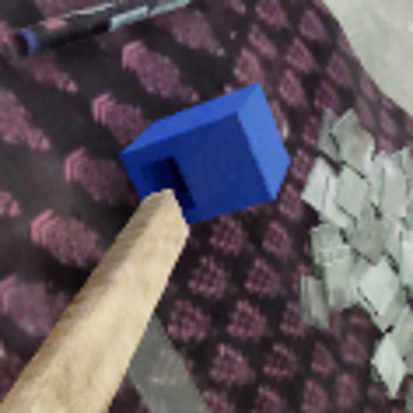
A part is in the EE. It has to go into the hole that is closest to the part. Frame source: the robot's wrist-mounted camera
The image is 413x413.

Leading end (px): (167, 214)
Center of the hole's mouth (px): (167, 187)
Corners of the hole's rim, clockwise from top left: (138, 166), (172, 154), (196, 208), (162, 218)
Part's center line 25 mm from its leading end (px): (153, 240)
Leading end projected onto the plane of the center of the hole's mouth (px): (181, 195)
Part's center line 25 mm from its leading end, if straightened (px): (146, 244)

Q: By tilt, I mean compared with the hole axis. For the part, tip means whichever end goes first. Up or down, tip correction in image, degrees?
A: Up 5°

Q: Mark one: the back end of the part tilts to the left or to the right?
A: right

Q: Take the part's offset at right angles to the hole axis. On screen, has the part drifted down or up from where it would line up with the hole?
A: Down

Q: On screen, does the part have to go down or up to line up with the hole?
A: Up
